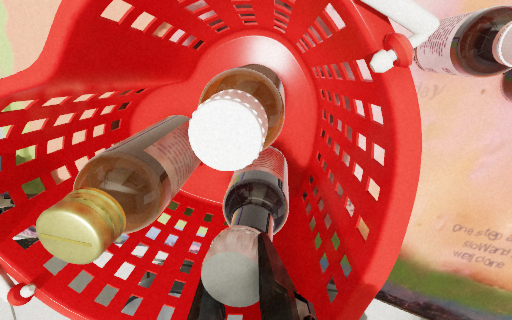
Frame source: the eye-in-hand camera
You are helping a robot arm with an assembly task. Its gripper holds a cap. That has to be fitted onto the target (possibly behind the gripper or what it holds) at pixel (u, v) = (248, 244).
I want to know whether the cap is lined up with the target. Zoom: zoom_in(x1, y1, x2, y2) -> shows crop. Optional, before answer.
zoom_in(190, 190, 310, 310)
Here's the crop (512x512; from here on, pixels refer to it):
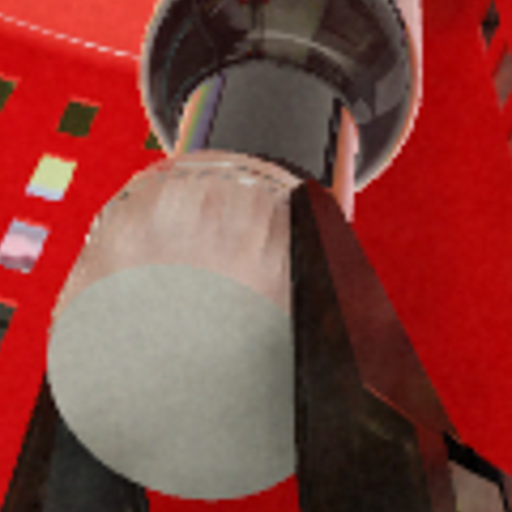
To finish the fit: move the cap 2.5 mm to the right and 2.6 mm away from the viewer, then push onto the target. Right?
Not yet. That move goes the wrong way. Swing the cap's back end 4° to the right and 4° away from the viewer, pivoting on its leading end. Move the cap 2.5 mm to the right and 2.6 mm toward the viewer. Then guide it straight on.
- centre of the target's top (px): [251, 234]
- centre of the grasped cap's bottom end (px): [225, 260]
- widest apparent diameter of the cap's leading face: 256 px
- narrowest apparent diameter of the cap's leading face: 210 px
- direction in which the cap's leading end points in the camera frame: [0.16, -0.30, 0.94]
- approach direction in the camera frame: [0.10, -0.38, 0.92]
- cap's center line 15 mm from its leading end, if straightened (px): [205, 356]
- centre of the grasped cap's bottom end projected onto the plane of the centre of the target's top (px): [228, 246]
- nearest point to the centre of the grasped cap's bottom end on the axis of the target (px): [248, 248]
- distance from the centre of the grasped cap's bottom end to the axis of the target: 3.6 mm
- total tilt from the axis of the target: 6°
